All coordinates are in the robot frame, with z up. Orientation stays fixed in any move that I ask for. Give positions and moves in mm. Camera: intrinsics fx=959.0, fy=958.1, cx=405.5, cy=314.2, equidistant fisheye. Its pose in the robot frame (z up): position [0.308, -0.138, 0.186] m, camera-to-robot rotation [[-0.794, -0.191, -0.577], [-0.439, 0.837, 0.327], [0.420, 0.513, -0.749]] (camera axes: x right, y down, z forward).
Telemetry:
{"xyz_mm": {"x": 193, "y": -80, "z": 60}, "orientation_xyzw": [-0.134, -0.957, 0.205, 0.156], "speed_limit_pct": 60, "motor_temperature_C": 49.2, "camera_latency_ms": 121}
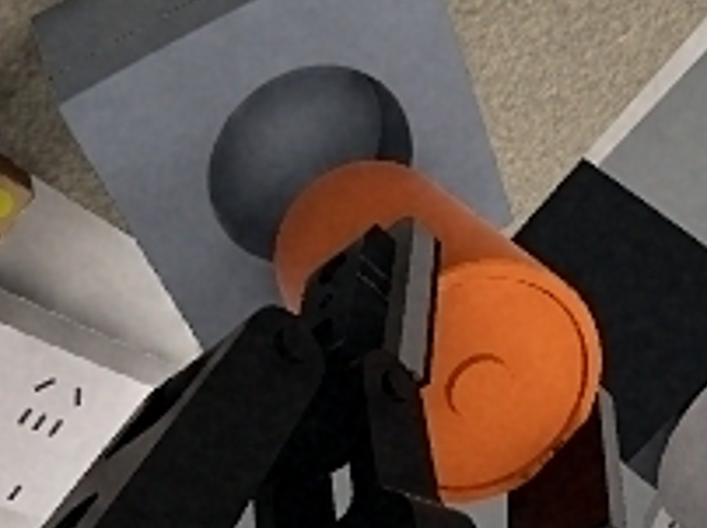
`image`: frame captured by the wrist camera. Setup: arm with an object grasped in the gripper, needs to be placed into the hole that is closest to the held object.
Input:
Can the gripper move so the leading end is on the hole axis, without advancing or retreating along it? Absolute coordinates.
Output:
{"x": 214, "y": -95, "z": 60}
